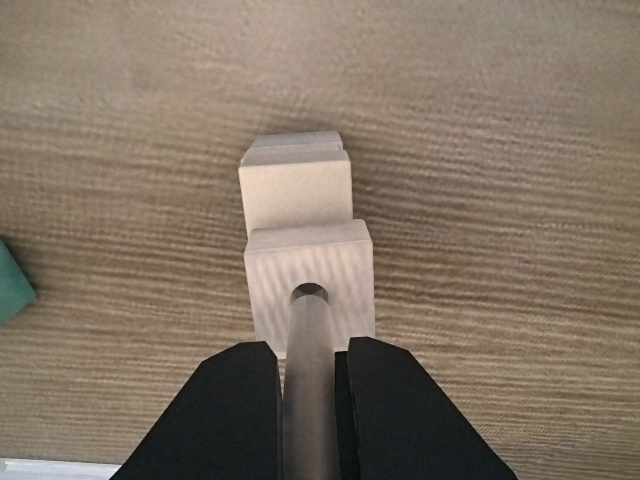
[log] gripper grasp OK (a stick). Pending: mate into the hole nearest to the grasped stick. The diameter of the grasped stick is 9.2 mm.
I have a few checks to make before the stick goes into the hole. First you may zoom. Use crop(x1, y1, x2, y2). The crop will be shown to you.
crop(220, 250, 430, 460)
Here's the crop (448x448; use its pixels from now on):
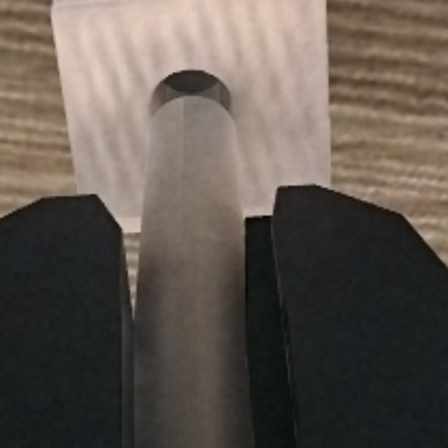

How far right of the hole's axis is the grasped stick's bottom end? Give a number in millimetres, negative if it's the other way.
0.1

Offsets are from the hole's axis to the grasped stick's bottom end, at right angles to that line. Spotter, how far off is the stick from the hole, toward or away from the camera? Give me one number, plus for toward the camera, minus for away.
+2.4 mm

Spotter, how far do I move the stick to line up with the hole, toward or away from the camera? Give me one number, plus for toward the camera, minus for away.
-2.4 mm
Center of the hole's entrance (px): (191, 109)
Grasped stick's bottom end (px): (192, 132)
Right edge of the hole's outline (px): (233, 109)
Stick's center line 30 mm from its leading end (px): (193, 339)
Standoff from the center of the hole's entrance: 9.2 mm
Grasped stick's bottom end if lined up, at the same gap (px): (191, 153)
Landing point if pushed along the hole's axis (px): (191, 90)
